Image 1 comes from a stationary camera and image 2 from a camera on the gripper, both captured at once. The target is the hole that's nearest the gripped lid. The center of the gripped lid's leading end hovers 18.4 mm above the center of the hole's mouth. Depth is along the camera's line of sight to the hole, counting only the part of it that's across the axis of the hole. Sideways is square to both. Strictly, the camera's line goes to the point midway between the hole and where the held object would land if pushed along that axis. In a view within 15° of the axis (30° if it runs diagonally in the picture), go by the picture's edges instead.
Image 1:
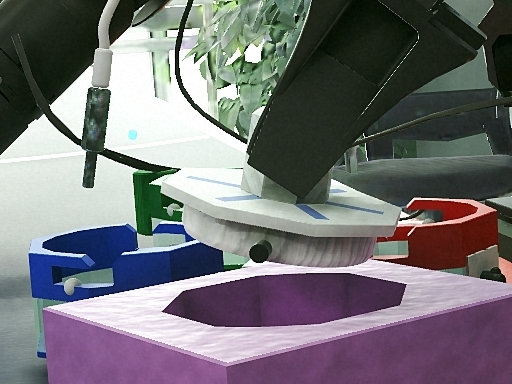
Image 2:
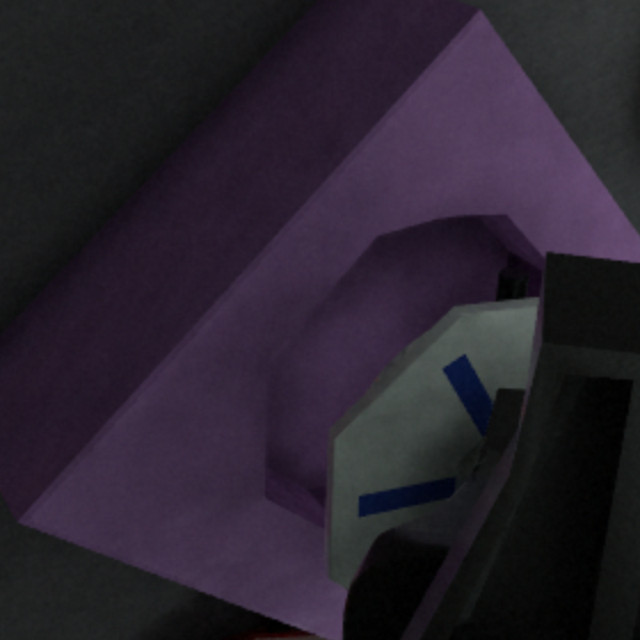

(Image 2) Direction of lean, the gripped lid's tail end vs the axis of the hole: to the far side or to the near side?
near side
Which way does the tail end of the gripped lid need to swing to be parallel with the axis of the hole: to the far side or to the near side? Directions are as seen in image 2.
far side
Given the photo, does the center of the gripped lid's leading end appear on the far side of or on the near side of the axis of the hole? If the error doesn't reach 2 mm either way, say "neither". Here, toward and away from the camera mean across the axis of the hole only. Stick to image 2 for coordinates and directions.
far side
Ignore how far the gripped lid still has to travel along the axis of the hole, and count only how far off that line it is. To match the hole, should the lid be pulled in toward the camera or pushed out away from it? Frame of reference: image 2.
Pulled in
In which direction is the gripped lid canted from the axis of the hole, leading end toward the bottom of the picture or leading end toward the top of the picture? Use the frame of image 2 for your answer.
up
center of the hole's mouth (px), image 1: (286, 297)
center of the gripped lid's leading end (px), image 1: (276, 241)
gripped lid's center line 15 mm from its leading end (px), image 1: (284, 197)
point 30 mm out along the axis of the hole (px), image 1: (280, 208)
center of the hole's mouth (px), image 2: (431, 383)
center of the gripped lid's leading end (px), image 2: (487, 431)
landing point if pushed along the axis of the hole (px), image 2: (438, 392)
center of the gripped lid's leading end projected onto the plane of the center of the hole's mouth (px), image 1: (280, 296)
